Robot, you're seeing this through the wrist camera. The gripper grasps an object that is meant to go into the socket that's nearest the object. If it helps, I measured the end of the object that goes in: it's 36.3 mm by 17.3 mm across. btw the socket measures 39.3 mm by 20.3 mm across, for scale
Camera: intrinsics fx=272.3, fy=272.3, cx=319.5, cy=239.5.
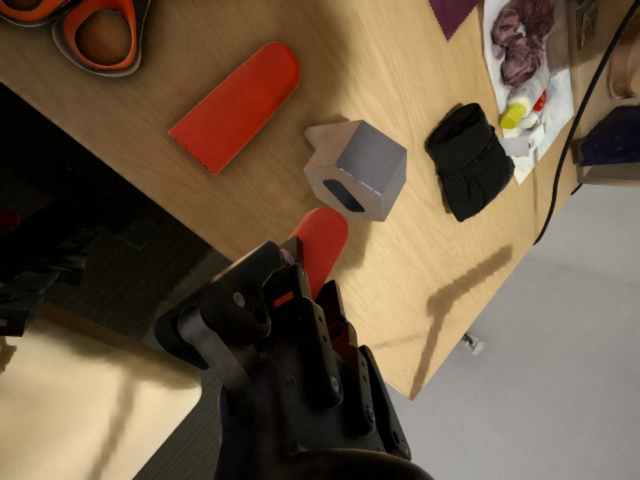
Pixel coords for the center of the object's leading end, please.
[336, 213]
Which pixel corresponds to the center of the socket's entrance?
[344, 196]
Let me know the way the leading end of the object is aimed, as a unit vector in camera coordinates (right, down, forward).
[0.52, -0.82, 0.25]
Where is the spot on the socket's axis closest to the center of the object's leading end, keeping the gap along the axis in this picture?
[335, 210]
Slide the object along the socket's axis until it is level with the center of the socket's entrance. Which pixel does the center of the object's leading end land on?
[344, 200]
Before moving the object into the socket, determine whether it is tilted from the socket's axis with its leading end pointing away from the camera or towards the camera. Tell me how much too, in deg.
0°
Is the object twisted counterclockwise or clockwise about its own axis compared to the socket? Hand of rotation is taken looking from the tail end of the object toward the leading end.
counterclockwise
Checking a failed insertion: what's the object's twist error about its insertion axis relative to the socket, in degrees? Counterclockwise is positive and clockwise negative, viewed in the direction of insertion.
10°
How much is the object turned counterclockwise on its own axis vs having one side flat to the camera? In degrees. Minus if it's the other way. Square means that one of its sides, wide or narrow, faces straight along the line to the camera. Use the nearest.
-24
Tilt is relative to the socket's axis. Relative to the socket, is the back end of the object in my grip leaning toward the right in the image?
No
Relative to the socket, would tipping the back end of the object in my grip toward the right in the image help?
Yes
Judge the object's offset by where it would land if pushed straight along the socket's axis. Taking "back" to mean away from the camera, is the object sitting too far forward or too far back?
too far back
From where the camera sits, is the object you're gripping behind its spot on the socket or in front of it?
Behind
